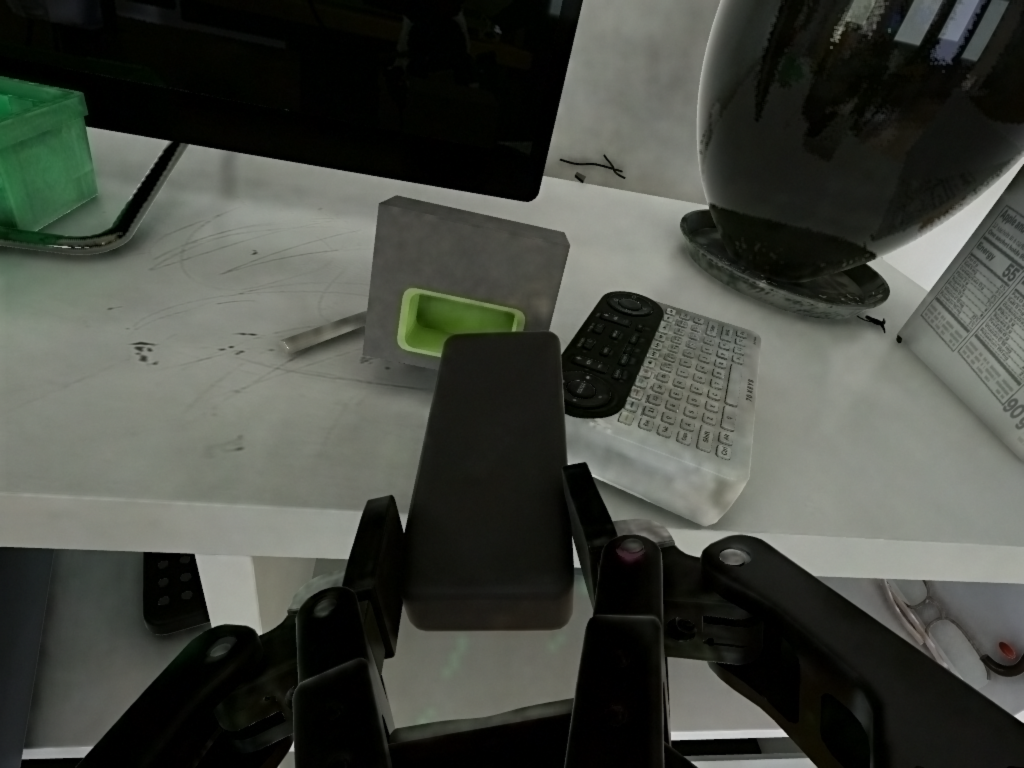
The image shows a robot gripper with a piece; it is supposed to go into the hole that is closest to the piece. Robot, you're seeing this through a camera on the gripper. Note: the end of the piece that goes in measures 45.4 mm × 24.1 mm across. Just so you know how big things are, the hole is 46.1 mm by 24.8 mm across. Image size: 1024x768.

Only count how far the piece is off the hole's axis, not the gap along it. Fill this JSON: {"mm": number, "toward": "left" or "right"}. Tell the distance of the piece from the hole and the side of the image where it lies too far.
{"mm": 19, "toward": "right"}
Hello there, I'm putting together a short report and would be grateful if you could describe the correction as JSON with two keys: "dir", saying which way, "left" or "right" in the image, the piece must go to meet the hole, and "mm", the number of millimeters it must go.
{"dir": "left", "mm": 19}
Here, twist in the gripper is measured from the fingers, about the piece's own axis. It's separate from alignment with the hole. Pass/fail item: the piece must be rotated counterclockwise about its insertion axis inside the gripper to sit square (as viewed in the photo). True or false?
True
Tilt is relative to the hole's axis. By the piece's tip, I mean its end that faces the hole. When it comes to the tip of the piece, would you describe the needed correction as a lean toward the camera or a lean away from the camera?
Away
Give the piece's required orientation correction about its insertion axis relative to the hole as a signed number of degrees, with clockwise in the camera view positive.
15°
